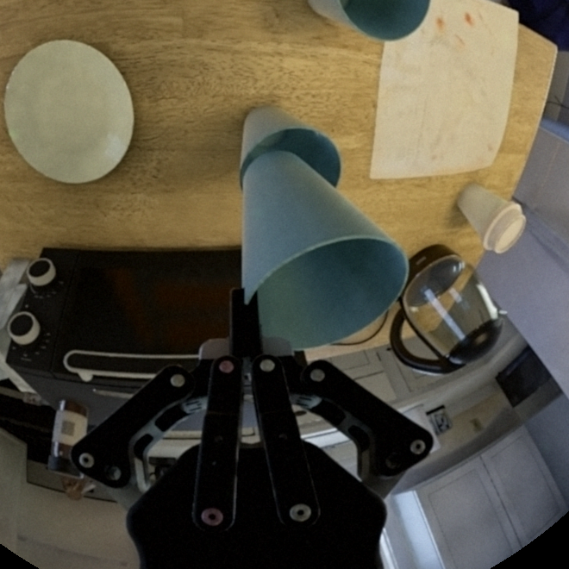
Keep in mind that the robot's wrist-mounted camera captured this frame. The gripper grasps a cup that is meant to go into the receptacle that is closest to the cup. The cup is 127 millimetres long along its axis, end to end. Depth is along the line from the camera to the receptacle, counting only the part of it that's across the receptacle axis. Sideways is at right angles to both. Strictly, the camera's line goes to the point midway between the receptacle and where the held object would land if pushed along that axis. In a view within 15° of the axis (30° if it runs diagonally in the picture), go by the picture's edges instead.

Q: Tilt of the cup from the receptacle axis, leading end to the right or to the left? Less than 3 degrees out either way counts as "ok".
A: ok
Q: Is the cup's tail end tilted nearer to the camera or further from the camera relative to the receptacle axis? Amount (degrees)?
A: further, 1 degree
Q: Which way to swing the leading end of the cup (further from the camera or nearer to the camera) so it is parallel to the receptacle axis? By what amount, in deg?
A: further, 1 degree
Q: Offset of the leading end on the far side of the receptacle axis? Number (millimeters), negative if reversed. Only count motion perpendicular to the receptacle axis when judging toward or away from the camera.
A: -6
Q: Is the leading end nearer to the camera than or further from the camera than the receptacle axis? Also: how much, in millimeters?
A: nearer, 6 mm
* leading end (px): (275, 179)
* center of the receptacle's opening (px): (292, 176)
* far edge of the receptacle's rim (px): (308, 213)
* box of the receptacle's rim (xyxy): [241, 128, 340, 218]
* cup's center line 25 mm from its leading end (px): (282, 196)
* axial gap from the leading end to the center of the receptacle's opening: 3 mm
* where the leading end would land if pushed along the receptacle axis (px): (274, 177)
